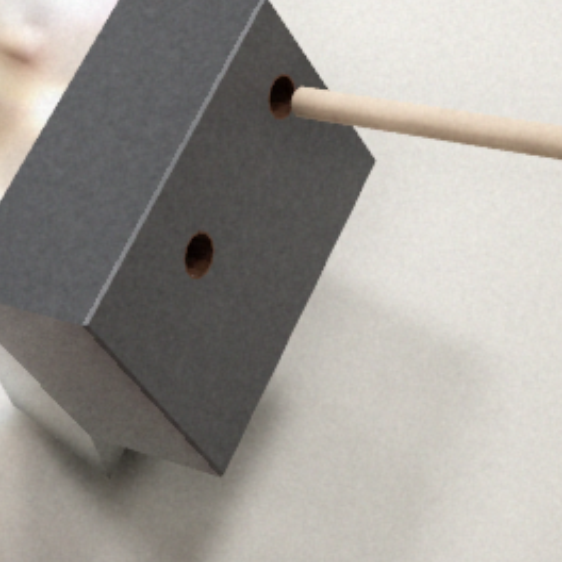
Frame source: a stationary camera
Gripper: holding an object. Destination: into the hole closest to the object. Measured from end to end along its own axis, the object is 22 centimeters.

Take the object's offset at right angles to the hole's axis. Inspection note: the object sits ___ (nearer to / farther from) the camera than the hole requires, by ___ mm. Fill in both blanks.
Farther from, 2.2 mm
